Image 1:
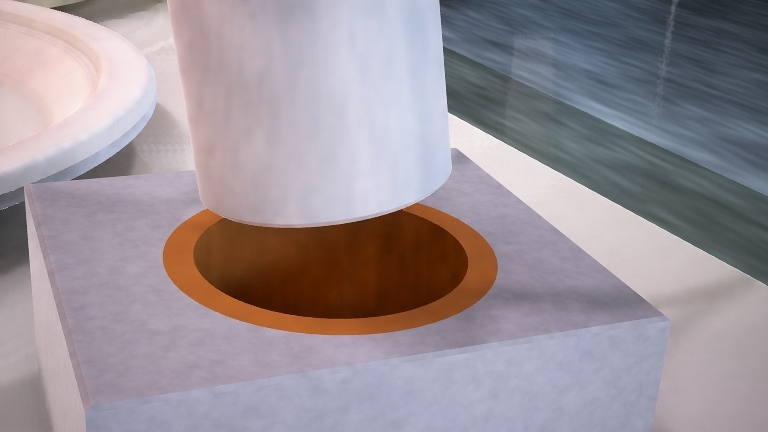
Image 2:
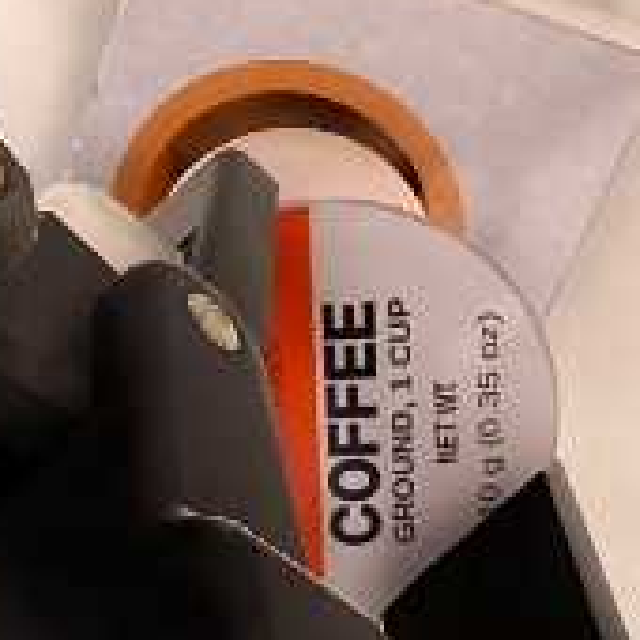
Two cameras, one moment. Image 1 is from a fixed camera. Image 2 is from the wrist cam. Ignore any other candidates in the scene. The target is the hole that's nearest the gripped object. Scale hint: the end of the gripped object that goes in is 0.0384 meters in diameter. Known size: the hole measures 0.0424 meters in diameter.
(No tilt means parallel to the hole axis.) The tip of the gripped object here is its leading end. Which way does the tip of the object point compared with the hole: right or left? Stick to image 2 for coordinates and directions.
Left

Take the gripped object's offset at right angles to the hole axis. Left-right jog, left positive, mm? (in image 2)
1.7 mm

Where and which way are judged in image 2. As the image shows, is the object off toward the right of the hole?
Yes

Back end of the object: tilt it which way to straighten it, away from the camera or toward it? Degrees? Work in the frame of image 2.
Away from the camera, 6°
